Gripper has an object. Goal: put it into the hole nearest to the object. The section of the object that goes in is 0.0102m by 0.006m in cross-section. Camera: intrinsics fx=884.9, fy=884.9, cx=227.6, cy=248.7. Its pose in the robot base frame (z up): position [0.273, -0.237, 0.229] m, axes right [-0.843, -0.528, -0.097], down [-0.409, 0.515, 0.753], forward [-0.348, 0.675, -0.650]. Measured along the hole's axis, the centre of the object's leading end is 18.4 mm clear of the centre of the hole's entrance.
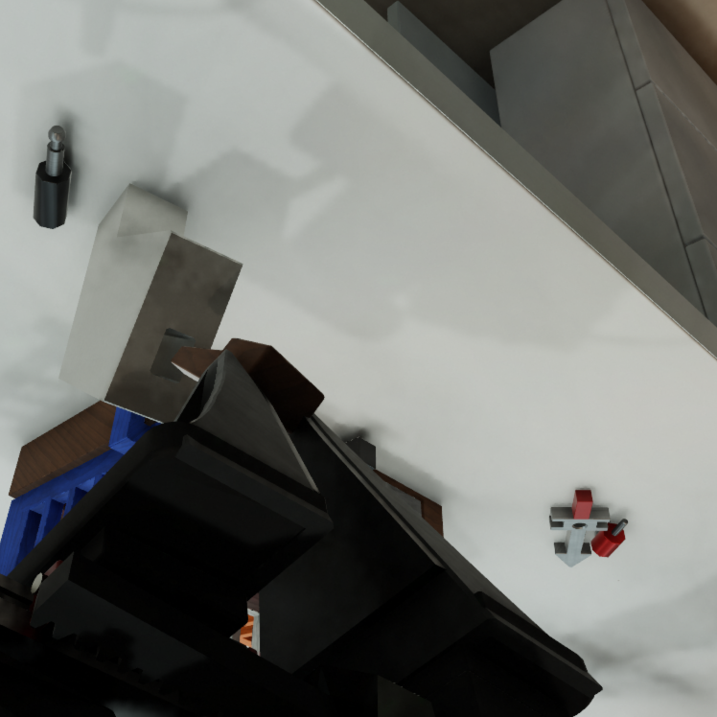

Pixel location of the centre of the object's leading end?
[183, 359]

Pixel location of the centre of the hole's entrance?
[173, 355]

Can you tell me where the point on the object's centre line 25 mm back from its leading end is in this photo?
[219, 371]

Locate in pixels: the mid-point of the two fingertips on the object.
[257, 381]

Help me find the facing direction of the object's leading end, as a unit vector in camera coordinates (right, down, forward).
[-0.39, 0.00, 0.92]

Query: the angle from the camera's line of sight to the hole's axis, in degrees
20

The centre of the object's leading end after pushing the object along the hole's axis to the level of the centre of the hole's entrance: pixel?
[161, 354]

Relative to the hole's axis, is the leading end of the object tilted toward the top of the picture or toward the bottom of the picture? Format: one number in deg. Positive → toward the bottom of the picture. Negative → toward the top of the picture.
-1

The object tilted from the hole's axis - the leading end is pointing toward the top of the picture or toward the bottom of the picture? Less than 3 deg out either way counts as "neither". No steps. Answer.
neither

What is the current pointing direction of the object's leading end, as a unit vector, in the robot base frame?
[0.01, 0.83, -0.56]

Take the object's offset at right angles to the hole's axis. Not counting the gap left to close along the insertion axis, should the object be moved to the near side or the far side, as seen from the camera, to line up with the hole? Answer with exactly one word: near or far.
far

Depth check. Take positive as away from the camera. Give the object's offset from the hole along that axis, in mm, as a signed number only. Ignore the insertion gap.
-3.5

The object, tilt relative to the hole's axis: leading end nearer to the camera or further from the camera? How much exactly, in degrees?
1 deg nearer

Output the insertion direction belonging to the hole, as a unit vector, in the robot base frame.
[0.00, 0.84, -0.54]

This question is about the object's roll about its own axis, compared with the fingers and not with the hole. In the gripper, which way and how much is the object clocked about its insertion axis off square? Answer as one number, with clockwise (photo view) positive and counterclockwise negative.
9°

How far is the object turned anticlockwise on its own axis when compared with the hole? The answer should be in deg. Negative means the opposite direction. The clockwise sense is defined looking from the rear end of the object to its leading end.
-18
